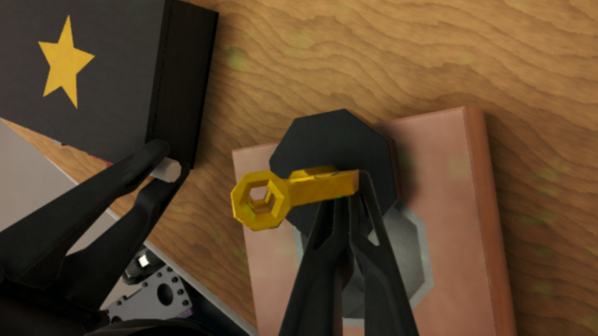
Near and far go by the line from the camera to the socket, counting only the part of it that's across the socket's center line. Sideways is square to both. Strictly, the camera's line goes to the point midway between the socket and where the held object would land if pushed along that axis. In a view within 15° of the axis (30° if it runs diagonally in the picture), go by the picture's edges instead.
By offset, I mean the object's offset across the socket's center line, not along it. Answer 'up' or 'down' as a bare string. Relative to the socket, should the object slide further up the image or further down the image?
down
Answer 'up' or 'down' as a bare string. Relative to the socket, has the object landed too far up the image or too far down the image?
up
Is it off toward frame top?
Yes
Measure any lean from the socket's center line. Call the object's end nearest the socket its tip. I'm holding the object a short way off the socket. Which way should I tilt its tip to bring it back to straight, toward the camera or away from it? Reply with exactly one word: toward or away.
toward
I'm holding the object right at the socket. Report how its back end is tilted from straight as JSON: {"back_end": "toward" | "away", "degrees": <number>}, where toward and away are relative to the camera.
{"back_end": "toward", "degrees": 4}
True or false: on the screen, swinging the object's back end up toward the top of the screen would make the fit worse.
False
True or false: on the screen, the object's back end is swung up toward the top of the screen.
False
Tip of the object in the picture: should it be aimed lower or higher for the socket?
lower
